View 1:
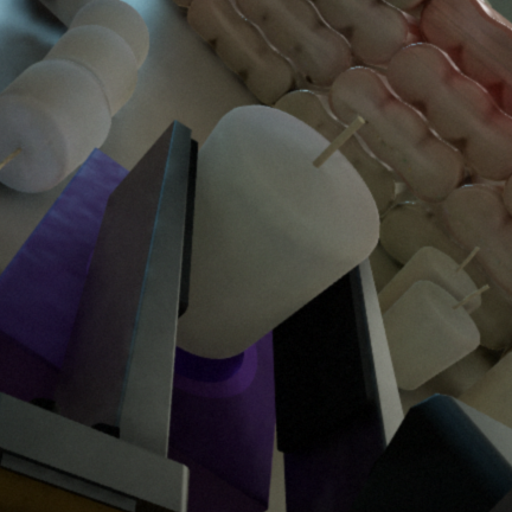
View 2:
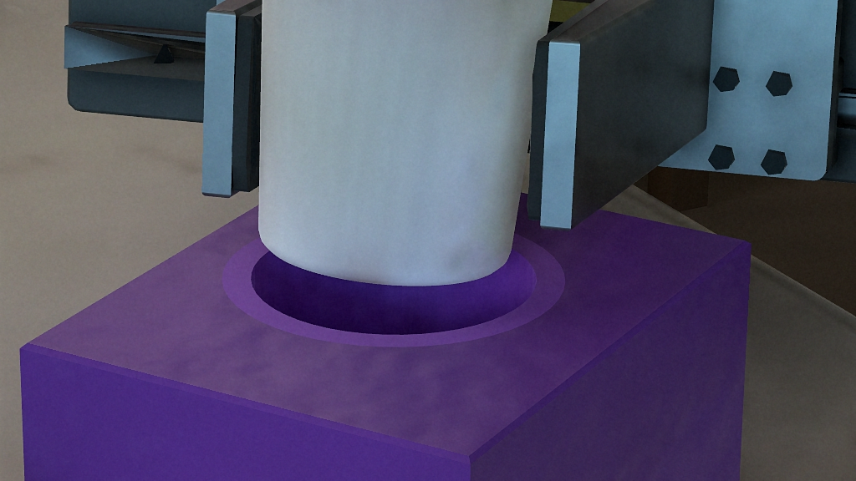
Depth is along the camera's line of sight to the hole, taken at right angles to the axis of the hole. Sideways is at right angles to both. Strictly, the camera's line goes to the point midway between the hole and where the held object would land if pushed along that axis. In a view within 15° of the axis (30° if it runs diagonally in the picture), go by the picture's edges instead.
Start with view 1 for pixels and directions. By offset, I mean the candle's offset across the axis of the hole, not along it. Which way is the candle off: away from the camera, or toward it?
away

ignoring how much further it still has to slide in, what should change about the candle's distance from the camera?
make it closer

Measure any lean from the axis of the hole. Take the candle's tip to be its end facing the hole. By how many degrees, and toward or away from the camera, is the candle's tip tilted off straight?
8 degrees, away from the camera.
